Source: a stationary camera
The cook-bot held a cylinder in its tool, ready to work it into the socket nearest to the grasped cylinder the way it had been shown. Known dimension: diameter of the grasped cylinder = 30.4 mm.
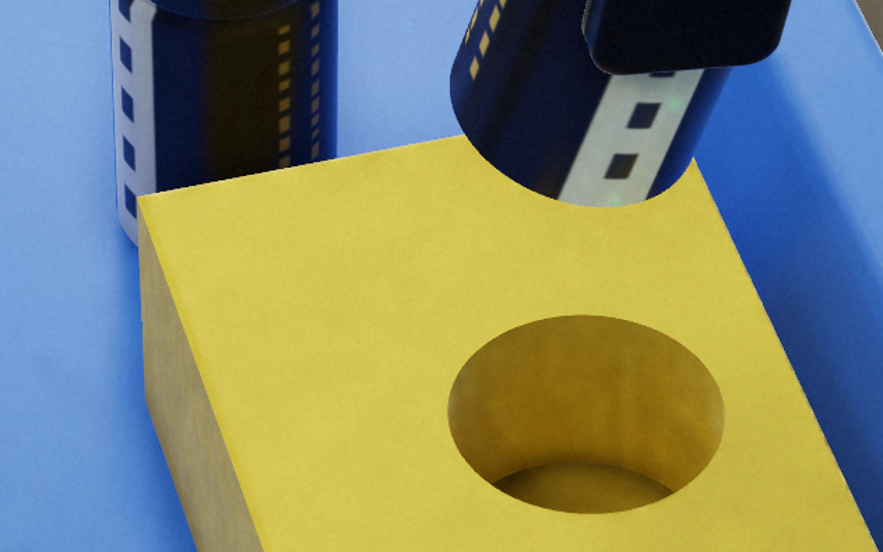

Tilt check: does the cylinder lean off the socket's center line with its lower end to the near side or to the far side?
Far side
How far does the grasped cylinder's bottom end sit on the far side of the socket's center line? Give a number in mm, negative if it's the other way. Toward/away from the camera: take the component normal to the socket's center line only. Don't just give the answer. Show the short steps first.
Lower end at x=571, y=114, socket at x=586, y=412
Gap along the axis ≈ 40.4 mm
Pushed straight in, it lands at x=561, y=354
Its miss has a component of 57.3 px to the far side
Scale that way ≈ 5.8 px/mm
Offset = 57.3 / 5.8 = 9.9 mm
So: 9.9
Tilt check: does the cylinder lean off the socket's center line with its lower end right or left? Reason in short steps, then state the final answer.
Lower end at x=571, y=114
10 mm back along its center line: x=595, y=58
If it were straight, that would be at x=573, y=51
The difference has a component of 22.0 px right
At about 8.57 px/mm, that's 22.0 / 8.57 = 2.6 mm
Its upper end leans asin(2.6 / 10) = 15° that way, so its lower end points left
So: Left
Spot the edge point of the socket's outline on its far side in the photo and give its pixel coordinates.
x=589, y=314
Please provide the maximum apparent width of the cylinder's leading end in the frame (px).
257 px
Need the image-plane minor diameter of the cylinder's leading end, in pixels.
181 px
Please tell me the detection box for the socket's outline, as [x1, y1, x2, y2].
[447, 314, 725, 514]
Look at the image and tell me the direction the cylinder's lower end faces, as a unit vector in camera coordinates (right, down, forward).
[-0.24, 0.61, 0.76]
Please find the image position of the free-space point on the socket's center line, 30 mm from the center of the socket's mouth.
x=593, y=236
